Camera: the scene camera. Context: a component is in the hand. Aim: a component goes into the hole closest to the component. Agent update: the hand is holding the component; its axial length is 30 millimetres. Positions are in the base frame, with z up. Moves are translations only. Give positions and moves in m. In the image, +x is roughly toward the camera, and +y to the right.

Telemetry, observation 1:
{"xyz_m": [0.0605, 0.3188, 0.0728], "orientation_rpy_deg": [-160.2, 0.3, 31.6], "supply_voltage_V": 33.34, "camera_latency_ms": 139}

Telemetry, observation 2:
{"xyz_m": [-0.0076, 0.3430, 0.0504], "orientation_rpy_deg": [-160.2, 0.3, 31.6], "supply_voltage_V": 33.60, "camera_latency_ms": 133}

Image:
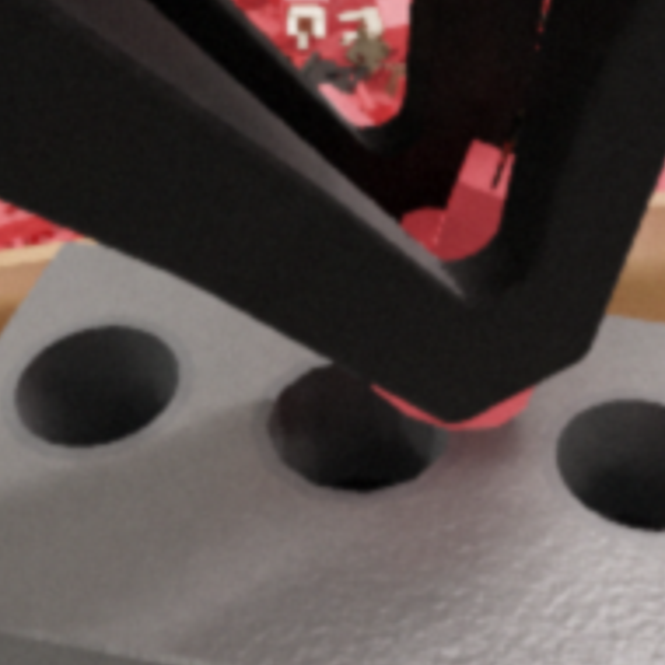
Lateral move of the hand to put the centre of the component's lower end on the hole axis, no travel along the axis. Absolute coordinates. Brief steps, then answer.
Now at [-0.0076, 0.3430, 0.0504]
Move by [0.0037, -0.0072, 0.0000]
x: -0.0076 + 0.0037 = -0.0039
y: 0.3430 - 0.0072 = 0.3358
z: 0.0504 + 0.0000 = 0.0504
Answer: [-0.0039, 0.3358, 0.0504]

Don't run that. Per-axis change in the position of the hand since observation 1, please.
[-0.0681, 0.0242, -0.0224]
